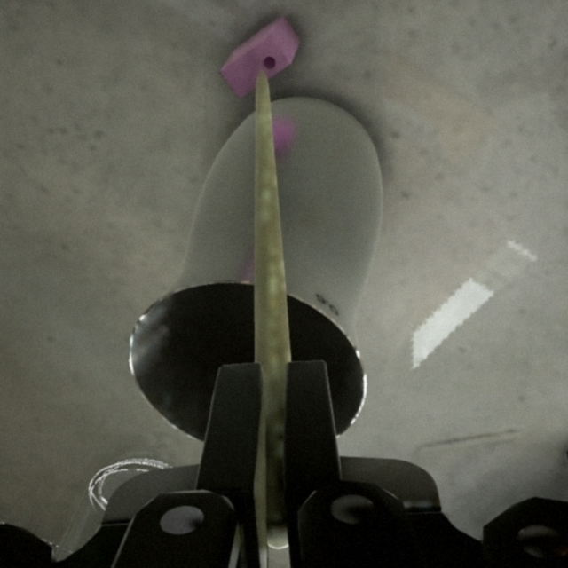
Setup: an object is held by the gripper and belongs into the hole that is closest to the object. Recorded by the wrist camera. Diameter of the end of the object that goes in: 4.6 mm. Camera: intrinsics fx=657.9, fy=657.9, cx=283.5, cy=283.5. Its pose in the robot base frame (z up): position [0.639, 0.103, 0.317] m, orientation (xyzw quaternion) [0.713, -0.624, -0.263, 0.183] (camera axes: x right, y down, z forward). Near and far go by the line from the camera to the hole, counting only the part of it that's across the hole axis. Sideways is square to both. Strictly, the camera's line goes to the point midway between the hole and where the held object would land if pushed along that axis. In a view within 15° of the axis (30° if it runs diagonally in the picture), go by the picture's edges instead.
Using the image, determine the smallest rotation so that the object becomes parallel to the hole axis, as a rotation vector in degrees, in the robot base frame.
[-11, -3, 0]
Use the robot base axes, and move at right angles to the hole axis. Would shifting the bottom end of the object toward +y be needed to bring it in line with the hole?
no
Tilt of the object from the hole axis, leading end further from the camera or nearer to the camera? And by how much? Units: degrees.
6 degrees further
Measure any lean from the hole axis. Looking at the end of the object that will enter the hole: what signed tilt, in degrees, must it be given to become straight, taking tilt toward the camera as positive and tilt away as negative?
6°
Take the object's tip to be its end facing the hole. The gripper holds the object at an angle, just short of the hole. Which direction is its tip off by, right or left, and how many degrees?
Left, 9 degrees
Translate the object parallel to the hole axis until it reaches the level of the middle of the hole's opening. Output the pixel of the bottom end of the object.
(264, 68)
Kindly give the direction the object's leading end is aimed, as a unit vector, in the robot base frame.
[-0.04, 0.18, -0.98]
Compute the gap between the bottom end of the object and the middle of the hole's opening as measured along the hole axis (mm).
6
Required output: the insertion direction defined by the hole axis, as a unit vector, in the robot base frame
[0.00, 0.00, -1.00]
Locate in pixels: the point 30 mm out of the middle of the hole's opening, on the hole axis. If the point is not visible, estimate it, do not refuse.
(257, 87)
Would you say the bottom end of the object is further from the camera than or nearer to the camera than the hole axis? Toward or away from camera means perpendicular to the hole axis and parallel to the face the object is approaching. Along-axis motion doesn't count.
further
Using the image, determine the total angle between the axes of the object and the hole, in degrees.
11
